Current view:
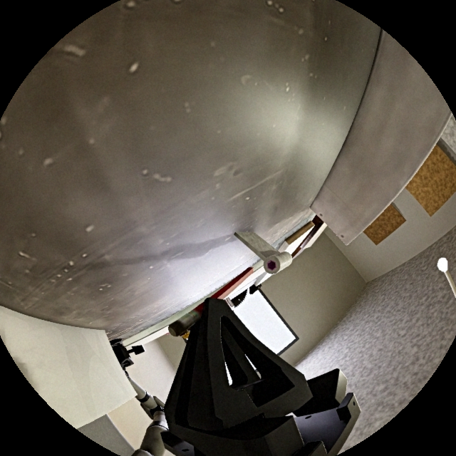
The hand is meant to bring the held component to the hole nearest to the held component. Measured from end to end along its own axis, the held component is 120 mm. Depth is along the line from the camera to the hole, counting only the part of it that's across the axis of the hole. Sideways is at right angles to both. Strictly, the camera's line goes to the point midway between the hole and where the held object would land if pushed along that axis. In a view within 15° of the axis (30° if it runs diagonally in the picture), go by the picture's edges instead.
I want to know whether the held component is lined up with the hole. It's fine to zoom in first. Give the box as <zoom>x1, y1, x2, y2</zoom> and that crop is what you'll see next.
<zoom>200, 220, 300, 320</zoom>
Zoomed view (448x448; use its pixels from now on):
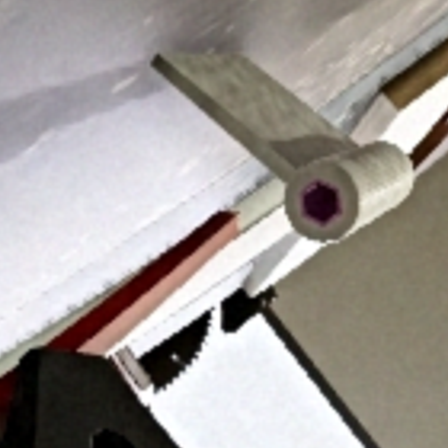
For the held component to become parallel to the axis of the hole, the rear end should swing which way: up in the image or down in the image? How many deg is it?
10° up
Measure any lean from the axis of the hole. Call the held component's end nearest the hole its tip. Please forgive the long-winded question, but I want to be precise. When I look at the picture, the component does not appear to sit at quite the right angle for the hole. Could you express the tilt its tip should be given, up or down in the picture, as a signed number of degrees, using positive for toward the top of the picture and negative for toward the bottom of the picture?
-10°
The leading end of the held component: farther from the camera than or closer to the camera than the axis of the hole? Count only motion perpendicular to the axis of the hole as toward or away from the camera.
Farther
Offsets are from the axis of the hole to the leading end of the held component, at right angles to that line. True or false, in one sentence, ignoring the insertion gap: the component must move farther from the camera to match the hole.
False, it must not move farther from the camera.
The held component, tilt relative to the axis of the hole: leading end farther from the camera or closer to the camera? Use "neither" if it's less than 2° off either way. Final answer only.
Farther
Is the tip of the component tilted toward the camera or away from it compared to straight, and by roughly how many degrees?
Away from the camera, 4°
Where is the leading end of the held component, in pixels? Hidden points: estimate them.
(238, 212)
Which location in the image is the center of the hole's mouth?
(320, 202)
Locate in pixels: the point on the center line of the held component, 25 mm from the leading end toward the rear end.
(197, 248)
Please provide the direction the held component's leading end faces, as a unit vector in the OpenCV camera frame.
[0.47, -0.11, 0.87]
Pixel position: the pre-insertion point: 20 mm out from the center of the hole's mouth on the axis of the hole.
(288, 217)
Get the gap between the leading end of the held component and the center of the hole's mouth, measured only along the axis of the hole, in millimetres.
20
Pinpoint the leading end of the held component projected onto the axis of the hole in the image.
(289, 217)
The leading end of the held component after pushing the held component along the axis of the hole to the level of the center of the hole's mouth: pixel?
(273, 199)
